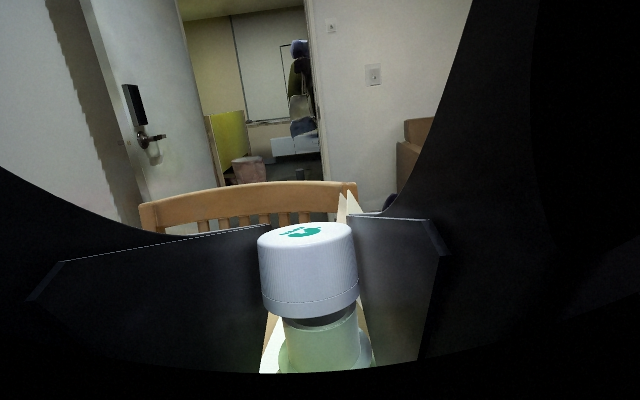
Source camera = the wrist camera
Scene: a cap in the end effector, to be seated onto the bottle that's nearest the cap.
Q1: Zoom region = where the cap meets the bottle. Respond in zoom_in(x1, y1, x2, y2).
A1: zoom_in(240, 220, 410, 390)
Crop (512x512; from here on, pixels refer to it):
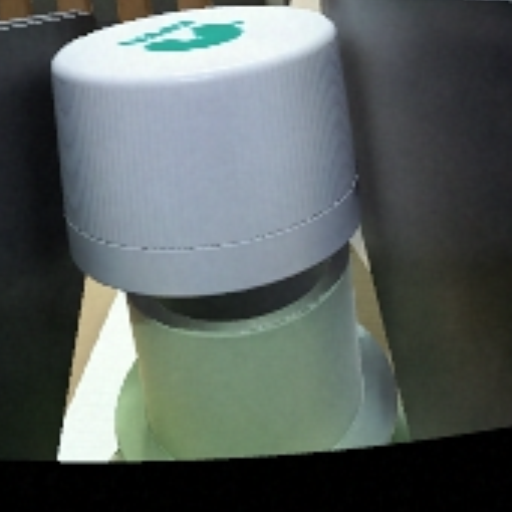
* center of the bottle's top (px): (235, 251)
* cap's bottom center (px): (216, 222)
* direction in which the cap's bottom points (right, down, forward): [0.12, 0.99, 0.12]
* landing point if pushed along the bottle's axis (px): (222, 262)
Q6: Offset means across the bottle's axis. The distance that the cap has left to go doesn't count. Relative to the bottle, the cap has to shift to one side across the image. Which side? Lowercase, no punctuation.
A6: right
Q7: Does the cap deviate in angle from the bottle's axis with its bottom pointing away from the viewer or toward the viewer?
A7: toward
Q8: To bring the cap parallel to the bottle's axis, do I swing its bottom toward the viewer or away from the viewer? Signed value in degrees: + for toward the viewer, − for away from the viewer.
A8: -11
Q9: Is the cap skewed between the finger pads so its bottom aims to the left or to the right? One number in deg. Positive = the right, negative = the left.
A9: 0
